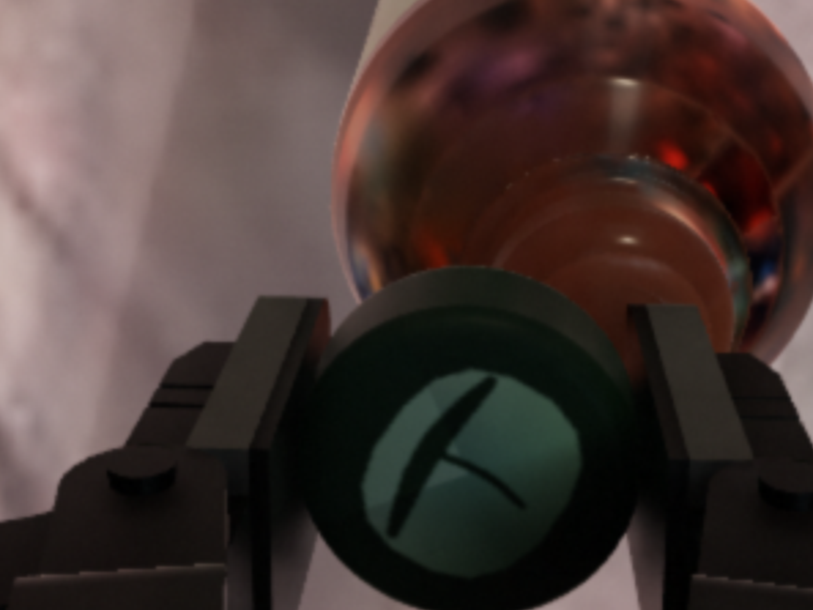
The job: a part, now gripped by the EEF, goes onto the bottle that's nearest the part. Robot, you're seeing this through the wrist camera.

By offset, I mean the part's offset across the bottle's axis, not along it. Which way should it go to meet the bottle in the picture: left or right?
Right

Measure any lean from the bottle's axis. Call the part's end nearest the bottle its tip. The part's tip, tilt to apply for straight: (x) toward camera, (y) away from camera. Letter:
x

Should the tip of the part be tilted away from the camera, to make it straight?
No

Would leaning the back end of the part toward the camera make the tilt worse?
Yes

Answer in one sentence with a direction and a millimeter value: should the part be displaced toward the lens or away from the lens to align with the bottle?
It should be displaced 2 mm toward the lens.

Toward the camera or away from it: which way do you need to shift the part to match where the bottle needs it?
Toward
